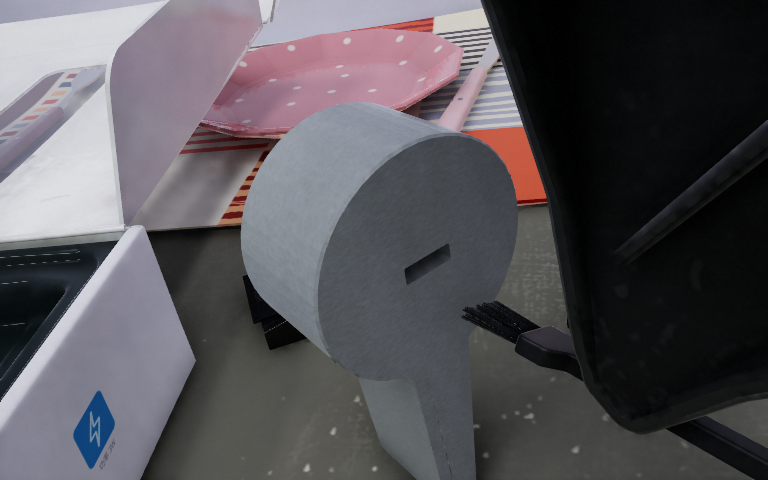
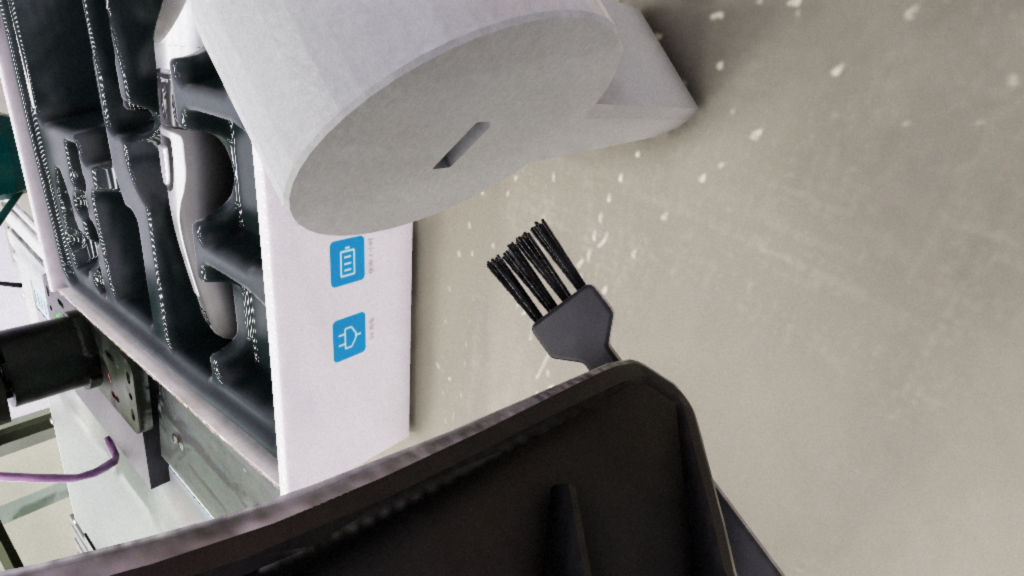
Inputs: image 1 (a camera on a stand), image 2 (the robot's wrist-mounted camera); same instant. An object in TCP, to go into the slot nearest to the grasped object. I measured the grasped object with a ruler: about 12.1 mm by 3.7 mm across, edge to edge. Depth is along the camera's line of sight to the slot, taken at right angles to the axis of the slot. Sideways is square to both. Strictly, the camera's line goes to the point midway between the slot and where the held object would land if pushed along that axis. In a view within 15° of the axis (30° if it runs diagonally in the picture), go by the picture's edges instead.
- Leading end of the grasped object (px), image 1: [477, 307]
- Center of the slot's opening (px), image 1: [428, 263]
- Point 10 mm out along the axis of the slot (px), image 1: [459, 282]
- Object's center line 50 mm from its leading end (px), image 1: [733, 448]
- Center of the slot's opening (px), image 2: [462, 146]
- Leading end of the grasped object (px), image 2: [512, 239]
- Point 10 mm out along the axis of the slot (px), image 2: [491, 200]
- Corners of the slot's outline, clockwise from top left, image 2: [476, 122], [495, 121], [450, 167], [431, 169]
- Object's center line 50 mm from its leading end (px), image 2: [708, 504]
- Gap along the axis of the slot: 16.6 mm
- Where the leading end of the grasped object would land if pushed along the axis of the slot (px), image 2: [465, 151]
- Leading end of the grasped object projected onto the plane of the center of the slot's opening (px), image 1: [423, 275]

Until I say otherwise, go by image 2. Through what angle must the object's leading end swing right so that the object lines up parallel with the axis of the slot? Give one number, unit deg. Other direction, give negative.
8

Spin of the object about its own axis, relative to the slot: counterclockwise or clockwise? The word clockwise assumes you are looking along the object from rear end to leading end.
Clockwise

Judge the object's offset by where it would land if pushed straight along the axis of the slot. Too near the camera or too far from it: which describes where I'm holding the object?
Too far from it.

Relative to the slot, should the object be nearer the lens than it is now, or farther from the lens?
Nearer

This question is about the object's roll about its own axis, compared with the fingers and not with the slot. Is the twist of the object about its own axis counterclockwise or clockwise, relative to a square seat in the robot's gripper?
Clockwise

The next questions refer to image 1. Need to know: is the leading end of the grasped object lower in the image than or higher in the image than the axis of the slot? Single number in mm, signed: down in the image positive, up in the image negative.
2.6
